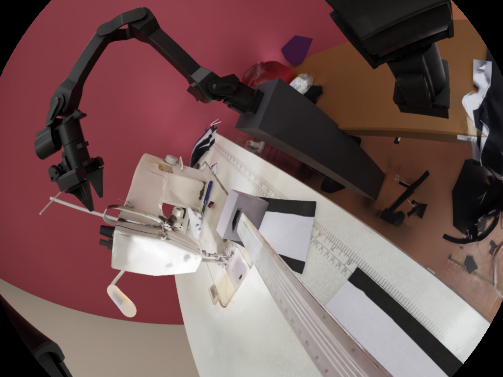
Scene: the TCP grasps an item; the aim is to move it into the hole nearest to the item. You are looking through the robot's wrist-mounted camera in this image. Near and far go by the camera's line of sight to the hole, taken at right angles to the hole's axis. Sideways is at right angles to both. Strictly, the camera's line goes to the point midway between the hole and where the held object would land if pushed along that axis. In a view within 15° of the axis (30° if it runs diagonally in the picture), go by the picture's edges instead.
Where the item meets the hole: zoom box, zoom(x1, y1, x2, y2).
zoom(210, 160, 310, 260)
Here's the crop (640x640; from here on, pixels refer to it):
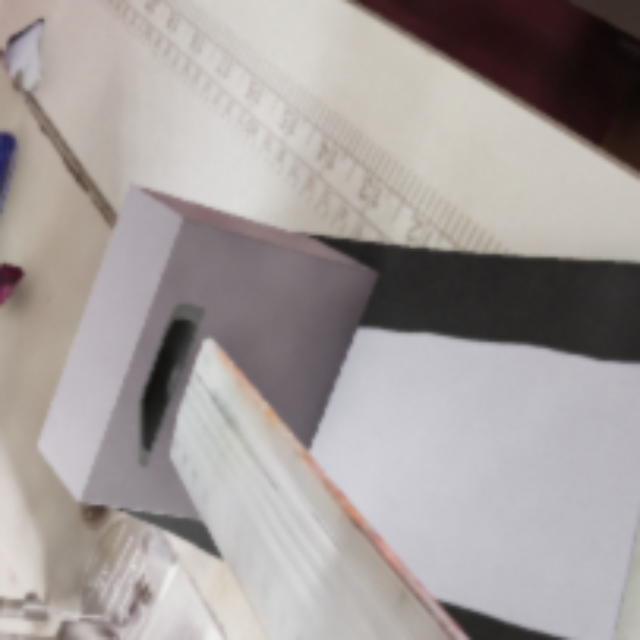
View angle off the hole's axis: 34 degrees
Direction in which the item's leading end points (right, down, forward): [-0.25, -0.14, 0.96]
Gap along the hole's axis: 12.1 mm
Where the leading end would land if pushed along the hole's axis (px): [166, 376]
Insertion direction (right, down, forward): [-0.47, -0.24, 0.85]

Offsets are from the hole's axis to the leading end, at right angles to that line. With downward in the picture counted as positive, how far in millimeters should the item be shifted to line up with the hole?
+2.4 mm

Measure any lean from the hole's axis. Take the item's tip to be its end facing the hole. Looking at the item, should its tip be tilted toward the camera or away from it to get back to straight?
toward

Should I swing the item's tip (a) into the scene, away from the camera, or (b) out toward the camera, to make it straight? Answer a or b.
b
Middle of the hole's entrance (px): [160, 385]
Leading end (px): [188, 397]
